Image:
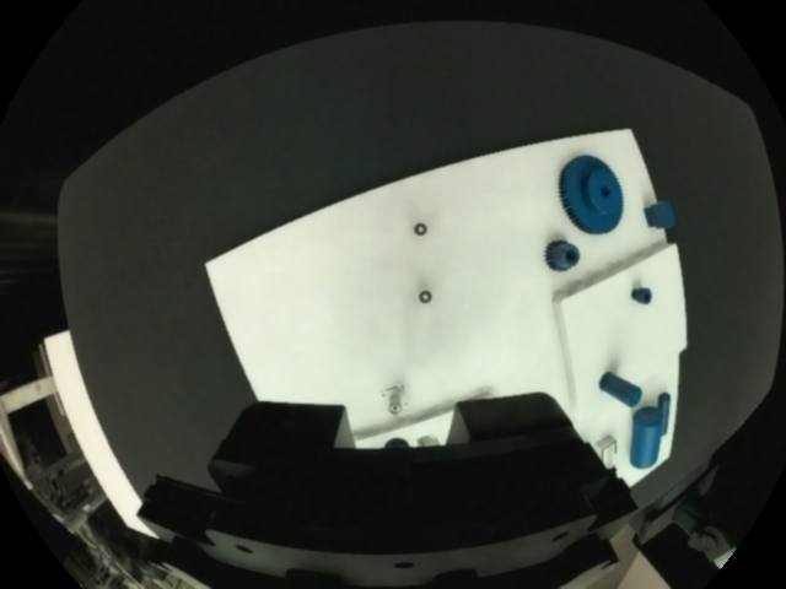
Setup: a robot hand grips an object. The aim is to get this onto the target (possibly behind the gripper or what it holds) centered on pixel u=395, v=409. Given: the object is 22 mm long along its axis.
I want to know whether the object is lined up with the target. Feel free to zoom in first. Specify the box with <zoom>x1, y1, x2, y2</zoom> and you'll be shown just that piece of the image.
<zoom>350, 340, 480, 470</zoom>
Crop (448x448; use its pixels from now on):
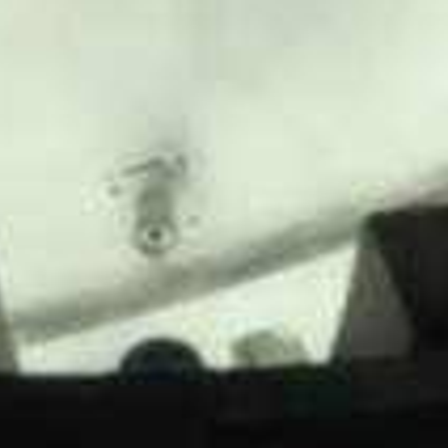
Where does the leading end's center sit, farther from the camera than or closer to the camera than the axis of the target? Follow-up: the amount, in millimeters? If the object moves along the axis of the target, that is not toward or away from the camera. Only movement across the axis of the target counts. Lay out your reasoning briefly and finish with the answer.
Leading end at (161, 369), target at (155, 238)
Gap along the axis ≈ 35.0 mm
Pushed straight on, it lands at (158, 268)
Its miss has a component of 29.4 px farther from the camera
Scale that way ≈ 4.46 px/mm
Offset = 29.4 / 4.46 = 6.6 mm
Answer: farther, 6.6 mm
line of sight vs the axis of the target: 28 degrees
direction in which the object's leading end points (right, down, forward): [-0.01, -0.14, 0.99]
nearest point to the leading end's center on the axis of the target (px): (158, 337)
